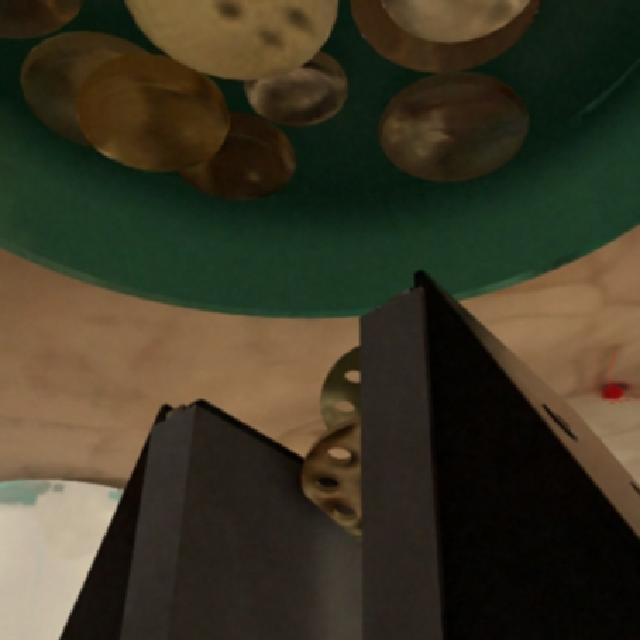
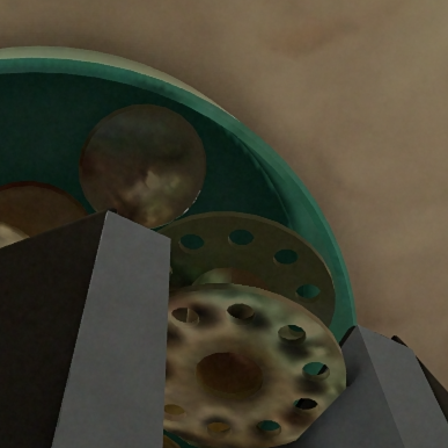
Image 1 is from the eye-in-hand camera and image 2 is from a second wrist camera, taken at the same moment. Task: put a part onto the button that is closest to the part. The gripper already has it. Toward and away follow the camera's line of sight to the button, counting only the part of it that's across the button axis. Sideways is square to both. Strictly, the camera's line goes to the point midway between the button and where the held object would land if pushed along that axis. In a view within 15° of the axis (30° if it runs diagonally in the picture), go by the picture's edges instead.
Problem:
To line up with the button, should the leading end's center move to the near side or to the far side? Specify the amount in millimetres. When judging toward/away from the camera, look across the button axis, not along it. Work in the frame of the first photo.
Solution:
Near side, 1.9 mm

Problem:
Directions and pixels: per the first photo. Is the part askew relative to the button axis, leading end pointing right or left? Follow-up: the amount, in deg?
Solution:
Right, 6°

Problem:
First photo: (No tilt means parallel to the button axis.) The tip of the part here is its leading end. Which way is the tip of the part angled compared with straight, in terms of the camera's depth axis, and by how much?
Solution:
Away from the camera, 22°

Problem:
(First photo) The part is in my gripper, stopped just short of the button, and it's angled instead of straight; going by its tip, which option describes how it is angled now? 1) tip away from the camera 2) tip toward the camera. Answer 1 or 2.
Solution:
1
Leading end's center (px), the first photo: x=416, y=406
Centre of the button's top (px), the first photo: x=453, y=138
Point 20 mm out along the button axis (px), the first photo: x=464, y=283
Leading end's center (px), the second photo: x=231, y=294
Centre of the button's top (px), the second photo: x=144, y=170
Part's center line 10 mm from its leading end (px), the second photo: x=224, y=368
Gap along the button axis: 33.5 mm
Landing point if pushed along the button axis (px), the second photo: x=177, y=197
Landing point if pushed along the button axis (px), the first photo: x=405, y=152
